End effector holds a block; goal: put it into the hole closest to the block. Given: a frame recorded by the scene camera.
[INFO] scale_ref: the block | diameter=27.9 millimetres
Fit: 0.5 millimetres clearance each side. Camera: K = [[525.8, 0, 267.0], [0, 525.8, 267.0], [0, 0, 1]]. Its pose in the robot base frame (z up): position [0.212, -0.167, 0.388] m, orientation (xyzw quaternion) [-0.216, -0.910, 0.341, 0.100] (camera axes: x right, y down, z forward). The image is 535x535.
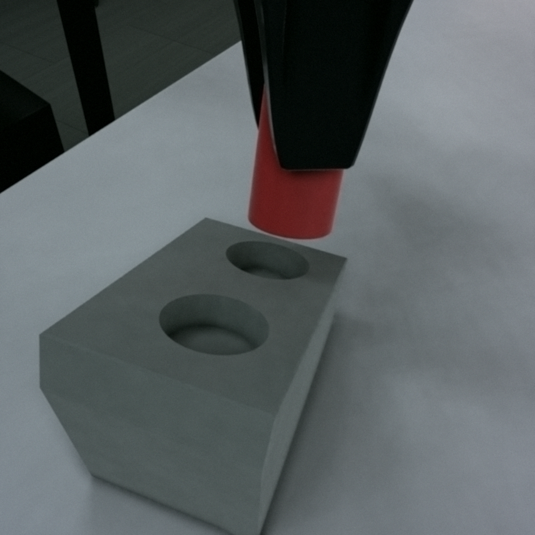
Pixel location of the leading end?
(289, 223)
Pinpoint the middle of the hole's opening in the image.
(268, 259)
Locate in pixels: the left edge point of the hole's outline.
(226, 250)
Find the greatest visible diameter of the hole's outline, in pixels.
85 px
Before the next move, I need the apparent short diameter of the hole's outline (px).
35 px
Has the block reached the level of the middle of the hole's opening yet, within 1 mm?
No
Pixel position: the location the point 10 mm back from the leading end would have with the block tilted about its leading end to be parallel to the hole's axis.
(296, 194)
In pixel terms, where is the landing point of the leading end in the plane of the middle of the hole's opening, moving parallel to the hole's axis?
(281, 263)
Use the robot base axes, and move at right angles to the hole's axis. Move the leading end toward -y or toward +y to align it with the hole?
-y
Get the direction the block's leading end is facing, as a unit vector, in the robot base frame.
[0.27, 0.31, -0.91]
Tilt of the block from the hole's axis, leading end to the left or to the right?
Right
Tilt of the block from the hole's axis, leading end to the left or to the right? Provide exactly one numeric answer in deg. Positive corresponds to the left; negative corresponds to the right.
-3
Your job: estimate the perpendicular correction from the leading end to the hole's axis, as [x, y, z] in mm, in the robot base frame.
[3.0, -4.1, -0.2]
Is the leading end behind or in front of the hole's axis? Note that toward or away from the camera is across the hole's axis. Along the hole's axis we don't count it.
In front
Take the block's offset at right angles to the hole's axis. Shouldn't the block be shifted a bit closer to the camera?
No
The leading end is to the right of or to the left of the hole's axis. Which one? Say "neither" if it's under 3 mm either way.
Right
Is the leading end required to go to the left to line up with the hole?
Yes
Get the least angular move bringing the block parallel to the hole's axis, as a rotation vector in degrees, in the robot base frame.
[-2, -2, -1]
